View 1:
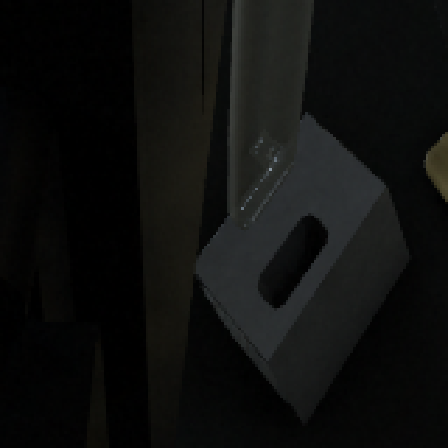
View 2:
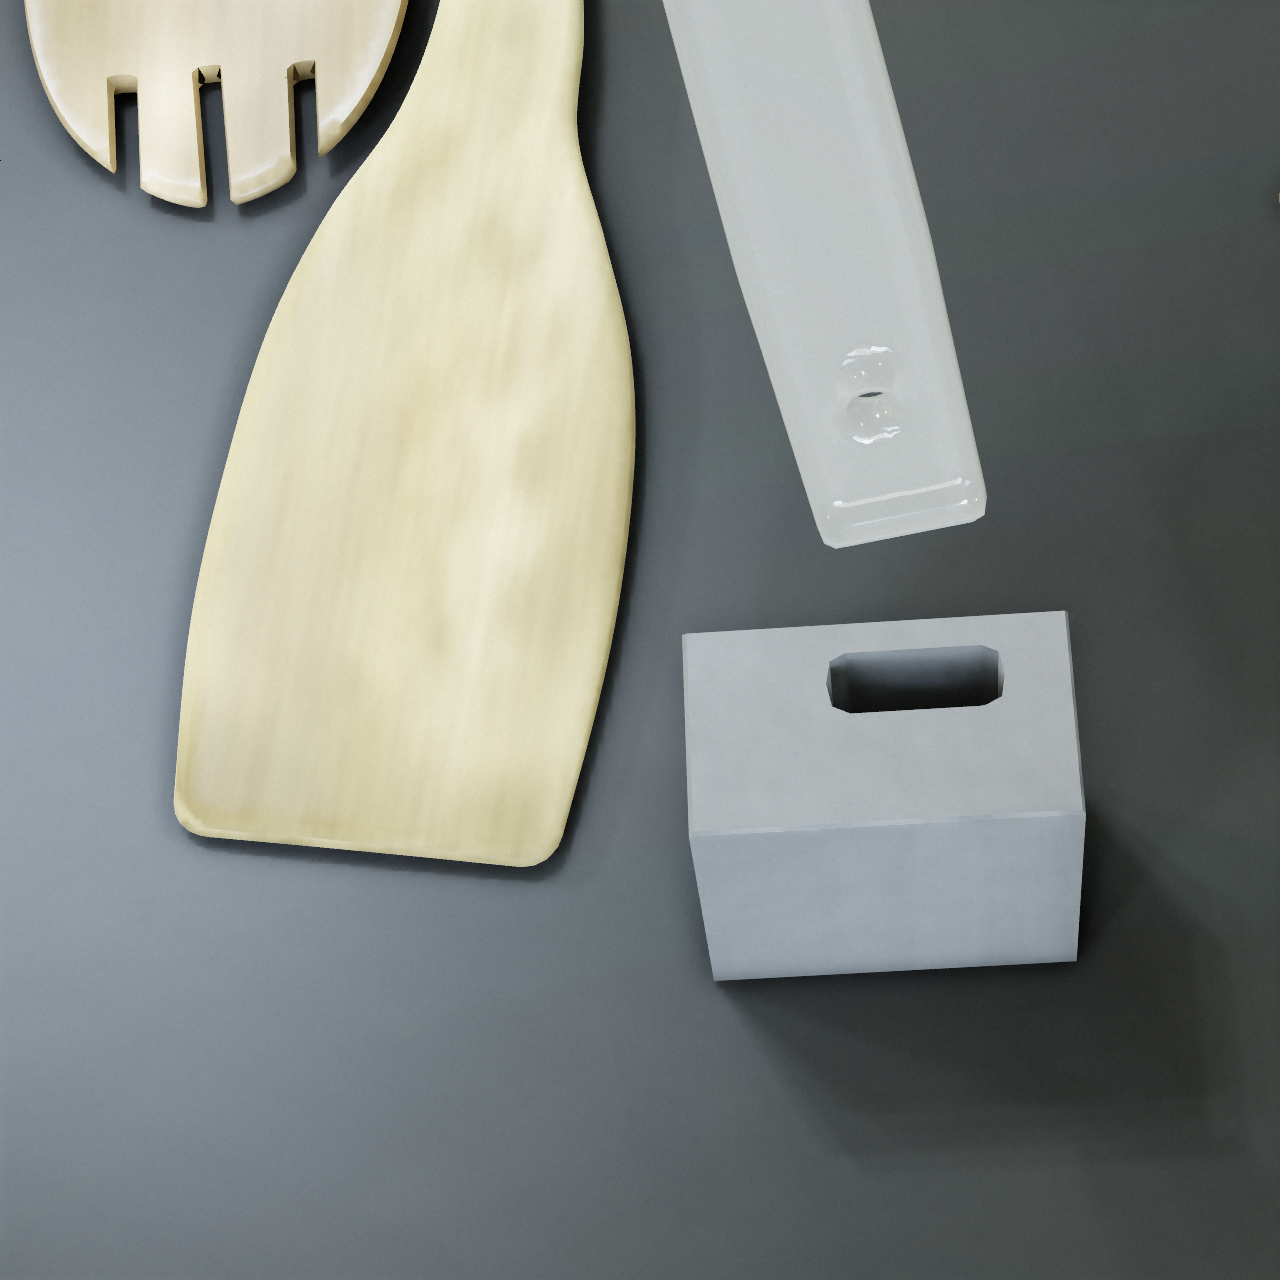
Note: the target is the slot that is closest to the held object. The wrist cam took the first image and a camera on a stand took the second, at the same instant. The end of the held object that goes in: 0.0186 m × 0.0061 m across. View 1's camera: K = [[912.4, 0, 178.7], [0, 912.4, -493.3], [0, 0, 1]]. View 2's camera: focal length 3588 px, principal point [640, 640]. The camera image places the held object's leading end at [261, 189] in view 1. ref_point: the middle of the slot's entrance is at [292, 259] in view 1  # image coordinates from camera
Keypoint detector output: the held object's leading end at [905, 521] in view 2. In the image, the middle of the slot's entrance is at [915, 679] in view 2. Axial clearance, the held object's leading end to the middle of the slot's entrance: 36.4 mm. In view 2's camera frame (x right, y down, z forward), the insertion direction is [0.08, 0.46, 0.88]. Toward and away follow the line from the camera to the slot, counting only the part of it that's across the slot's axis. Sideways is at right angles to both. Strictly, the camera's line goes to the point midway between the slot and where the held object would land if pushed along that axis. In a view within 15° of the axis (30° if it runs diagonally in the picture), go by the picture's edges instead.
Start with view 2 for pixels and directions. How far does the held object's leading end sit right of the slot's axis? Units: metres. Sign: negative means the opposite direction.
-0.0005
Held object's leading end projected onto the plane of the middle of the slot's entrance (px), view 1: [294, 258]
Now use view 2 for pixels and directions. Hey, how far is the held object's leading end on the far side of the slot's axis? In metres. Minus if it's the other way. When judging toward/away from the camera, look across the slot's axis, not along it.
0.0001
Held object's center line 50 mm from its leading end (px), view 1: [270, 76]
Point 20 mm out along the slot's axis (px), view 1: [275, 223]
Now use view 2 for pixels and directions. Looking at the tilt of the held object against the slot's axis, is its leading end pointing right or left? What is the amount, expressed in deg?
Right, 9°
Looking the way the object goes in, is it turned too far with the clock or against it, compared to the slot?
Against it
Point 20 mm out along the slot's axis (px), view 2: [912, 596]
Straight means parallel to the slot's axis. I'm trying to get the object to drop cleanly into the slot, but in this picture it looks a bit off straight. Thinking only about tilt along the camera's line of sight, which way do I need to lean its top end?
Toward the camera
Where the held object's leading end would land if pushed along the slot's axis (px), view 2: [911, 678]
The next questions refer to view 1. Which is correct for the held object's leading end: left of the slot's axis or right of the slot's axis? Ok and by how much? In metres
Right, 0.0005 m
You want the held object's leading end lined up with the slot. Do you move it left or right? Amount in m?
Left, 0.0005 m
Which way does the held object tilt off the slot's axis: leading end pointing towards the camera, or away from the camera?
Away
